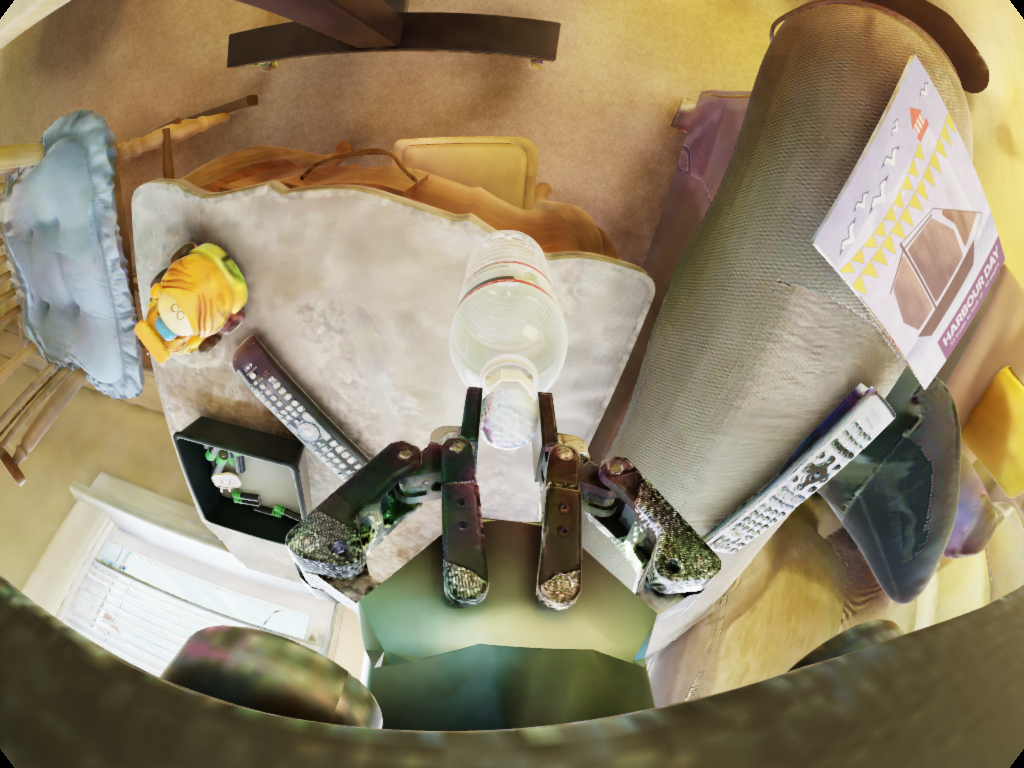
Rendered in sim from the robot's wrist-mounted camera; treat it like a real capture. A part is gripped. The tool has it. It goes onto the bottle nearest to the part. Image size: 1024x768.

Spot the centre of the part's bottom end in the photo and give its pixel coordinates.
(507, 413)
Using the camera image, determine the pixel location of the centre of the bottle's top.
(509, 397)
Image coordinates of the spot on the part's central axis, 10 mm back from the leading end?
(507, 427)
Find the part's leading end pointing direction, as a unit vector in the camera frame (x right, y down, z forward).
[-0.01, -0.55, 0.84]
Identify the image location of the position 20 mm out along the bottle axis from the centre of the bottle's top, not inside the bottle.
(509, 426)
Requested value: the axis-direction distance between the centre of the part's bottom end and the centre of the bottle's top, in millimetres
4
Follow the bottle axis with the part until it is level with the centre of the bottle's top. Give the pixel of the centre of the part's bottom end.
(507, 408)
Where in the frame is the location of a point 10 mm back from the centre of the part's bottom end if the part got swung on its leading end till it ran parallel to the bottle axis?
(507, 427)
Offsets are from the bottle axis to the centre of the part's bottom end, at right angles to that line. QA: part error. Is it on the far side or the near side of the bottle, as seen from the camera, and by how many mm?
Far side, 6 mm
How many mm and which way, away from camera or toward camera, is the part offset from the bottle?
6 mm away from the camera.
